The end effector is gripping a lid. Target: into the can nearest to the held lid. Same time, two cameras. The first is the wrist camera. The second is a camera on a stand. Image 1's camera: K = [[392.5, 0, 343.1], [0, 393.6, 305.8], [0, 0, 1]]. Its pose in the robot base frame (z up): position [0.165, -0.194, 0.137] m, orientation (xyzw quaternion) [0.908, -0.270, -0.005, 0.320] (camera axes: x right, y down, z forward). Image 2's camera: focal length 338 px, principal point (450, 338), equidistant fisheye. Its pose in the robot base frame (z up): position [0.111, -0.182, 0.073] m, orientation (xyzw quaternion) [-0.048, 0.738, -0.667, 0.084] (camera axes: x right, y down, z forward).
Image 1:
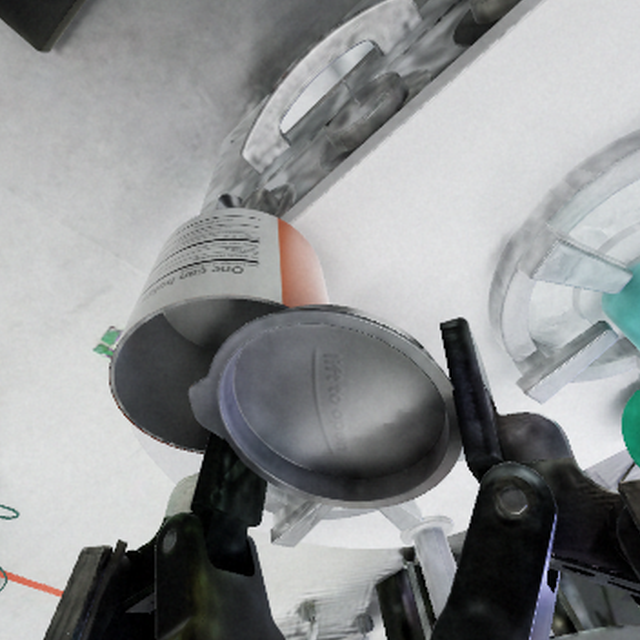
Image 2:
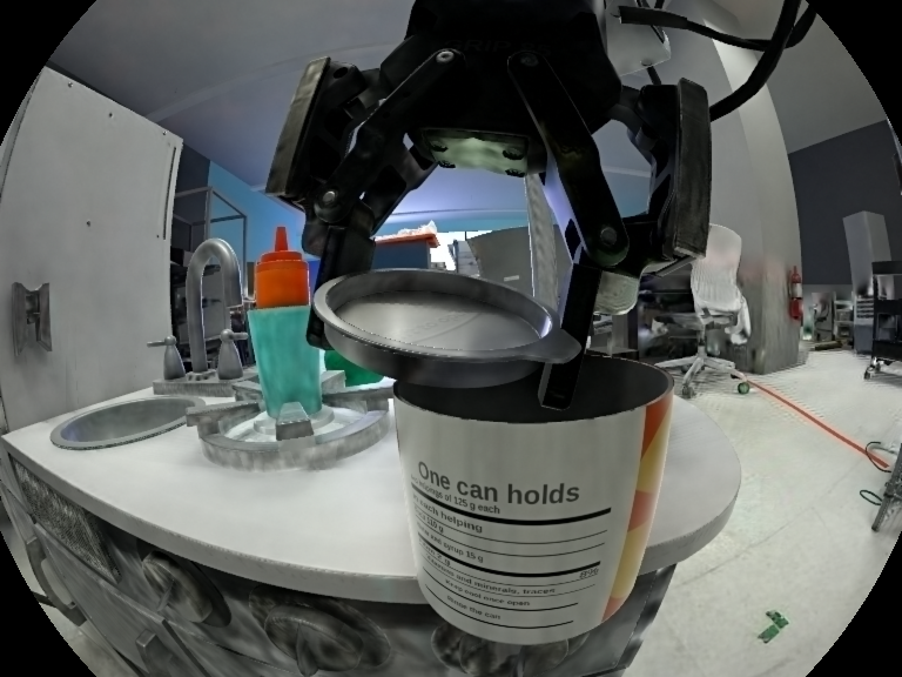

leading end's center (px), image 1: (335, 402)
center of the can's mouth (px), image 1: (233, 386)
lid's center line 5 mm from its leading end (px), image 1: (331, 415)
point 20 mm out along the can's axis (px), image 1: (229, 447)
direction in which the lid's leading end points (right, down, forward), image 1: [0.19, -0.48, 0.86]
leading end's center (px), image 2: (437, 326)
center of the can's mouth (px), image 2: (533, 376)
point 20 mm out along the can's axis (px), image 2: (529, 288)
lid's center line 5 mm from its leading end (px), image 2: (439, 309)
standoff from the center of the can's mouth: 0.012 m
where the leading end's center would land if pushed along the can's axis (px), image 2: (439, 369)
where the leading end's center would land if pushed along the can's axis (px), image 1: (329, 371)

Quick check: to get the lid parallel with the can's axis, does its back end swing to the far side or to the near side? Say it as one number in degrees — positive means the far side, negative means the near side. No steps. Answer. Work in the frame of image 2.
+18.1

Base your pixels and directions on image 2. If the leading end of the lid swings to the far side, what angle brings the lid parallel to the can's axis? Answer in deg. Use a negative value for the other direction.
-18.1

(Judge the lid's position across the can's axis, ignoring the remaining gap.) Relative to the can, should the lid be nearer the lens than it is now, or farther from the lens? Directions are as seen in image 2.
Nearer

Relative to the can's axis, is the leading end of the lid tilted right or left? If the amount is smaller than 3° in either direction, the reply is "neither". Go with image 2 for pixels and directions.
left

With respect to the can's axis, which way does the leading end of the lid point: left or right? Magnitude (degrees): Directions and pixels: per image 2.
left, 12.3°

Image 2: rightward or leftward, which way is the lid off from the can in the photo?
leftward

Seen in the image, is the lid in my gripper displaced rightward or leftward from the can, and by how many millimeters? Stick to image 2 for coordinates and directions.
Leftward, 23 mm

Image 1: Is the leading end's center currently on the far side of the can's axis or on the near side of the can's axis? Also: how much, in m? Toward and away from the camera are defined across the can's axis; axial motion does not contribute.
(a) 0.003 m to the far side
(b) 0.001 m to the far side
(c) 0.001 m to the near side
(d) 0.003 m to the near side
d

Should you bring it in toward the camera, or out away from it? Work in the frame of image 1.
Out away from it

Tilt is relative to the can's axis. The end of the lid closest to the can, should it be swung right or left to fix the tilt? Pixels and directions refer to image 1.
It should be swung left.
